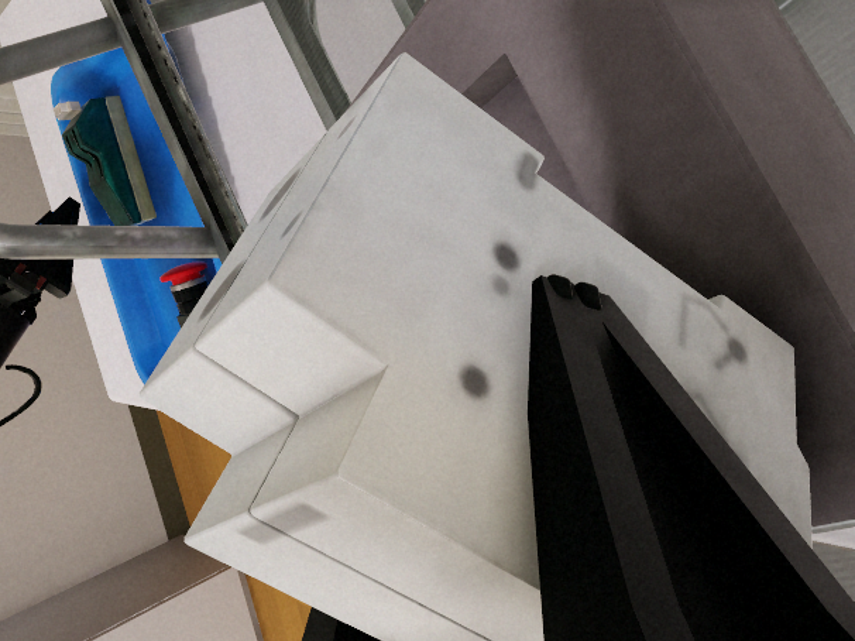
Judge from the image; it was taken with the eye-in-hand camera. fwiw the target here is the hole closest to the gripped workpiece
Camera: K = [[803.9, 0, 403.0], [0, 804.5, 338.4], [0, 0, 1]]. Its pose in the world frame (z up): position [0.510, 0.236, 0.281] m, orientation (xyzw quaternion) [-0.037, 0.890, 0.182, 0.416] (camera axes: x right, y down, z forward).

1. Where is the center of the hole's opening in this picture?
(533, 280)
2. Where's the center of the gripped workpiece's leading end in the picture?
(529, 266)
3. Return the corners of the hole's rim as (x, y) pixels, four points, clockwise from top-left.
(499, 41), (714, 438), (562, 487), (394, 158)
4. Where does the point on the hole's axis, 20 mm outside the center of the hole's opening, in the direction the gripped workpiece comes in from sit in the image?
(455, 309)
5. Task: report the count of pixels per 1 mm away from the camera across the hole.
4.0
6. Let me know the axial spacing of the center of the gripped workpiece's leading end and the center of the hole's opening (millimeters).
26 mm
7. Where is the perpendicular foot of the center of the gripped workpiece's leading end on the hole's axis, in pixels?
(430, 319)
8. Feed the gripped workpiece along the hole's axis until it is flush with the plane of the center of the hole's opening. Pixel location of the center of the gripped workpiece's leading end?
(636, 227)
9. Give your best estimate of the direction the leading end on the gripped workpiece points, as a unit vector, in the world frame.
[0.42, -0.50, -0.75]
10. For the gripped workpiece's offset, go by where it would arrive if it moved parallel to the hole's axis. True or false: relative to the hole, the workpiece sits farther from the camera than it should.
False
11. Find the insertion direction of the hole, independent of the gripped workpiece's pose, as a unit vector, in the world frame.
[0.00, 0.00, -1.00]
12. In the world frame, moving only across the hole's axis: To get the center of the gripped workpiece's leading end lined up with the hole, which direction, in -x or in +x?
+x
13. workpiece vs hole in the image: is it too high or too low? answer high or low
high
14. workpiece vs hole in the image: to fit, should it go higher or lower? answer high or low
low
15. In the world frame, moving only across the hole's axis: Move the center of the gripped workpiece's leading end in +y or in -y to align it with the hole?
+y
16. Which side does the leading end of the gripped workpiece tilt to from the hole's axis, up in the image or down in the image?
Up
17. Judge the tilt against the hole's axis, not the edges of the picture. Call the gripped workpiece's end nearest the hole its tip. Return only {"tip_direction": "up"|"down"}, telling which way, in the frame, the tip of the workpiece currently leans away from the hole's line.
{"tip_direction": "up"}
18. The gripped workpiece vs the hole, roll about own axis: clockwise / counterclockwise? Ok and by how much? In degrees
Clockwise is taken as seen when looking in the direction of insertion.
Clockwise, 1 deg
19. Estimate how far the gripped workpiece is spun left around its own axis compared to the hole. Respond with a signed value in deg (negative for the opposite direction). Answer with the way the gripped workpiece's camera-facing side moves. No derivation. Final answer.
-1
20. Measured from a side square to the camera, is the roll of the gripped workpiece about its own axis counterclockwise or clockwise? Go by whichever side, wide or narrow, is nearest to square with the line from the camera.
Clockwise
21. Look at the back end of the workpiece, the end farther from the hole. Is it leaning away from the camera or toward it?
Toward it
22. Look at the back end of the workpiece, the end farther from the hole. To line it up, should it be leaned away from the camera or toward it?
Away
